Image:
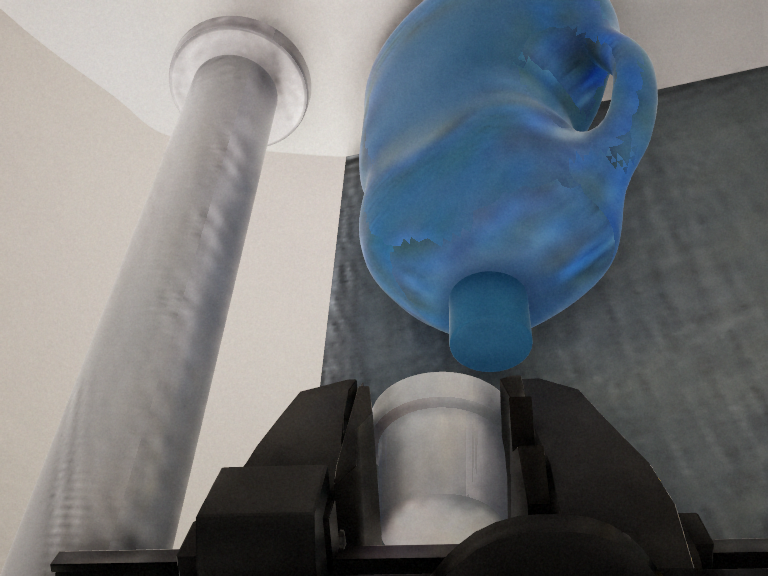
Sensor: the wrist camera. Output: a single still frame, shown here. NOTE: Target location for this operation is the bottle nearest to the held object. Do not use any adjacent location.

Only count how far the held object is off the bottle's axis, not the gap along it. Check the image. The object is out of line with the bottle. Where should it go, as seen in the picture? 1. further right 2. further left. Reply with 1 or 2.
1
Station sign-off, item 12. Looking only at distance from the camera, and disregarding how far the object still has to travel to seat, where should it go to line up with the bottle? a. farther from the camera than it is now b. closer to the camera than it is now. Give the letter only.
b
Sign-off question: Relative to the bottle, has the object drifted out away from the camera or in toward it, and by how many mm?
Out away from the camera, 2.4 mm
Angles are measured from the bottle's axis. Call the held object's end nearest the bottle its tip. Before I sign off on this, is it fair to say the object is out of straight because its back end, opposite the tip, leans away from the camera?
No
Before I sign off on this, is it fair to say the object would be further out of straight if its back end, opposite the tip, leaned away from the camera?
No
